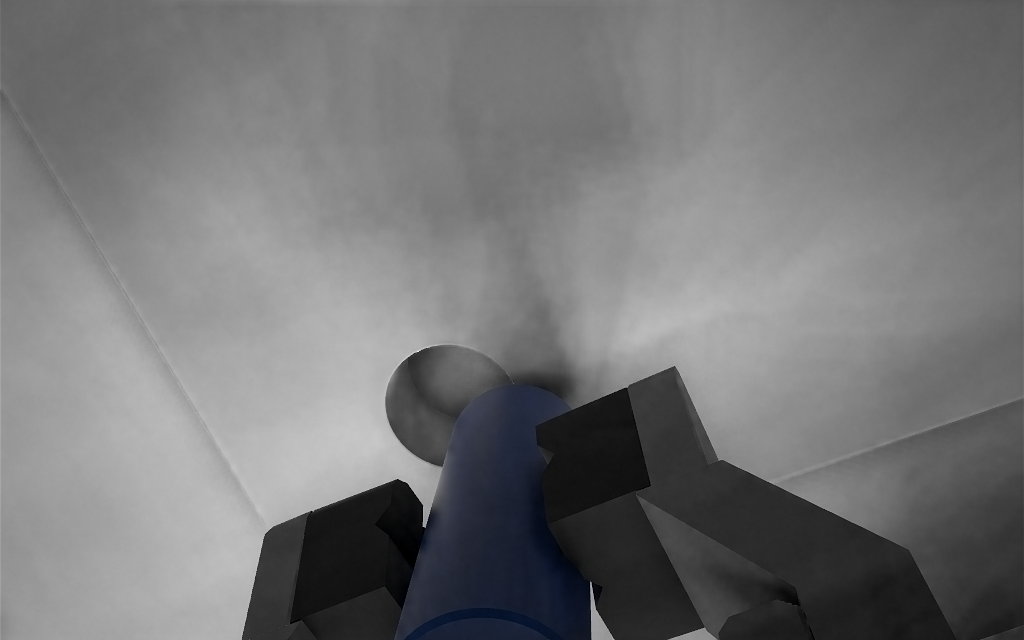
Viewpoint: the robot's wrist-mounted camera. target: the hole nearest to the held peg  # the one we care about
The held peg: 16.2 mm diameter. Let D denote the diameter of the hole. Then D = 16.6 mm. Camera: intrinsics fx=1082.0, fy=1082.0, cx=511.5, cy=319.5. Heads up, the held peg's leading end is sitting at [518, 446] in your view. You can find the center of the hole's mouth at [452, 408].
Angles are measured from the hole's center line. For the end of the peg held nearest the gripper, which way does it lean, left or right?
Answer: right
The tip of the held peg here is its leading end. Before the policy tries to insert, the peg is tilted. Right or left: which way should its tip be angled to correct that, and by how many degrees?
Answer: Right, 2 degrees
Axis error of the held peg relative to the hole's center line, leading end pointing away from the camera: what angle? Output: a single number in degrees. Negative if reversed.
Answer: 5
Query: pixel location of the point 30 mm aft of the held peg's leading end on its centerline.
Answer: [502, 576]
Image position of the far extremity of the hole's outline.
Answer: [435, 465]
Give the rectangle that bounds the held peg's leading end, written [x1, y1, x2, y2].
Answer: [451, 383, 586, 508]
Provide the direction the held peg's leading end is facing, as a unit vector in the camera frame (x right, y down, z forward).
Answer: [0.06, -0.29, 0.95]
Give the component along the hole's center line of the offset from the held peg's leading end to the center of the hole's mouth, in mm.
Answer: 6 mm
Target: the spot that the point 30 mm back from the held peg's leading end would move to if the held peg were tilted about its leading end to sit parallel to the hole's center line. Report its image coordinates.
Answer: [484, 596]
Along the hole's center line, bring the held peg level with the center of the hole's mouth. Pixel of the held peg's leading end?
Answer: [523, 426]
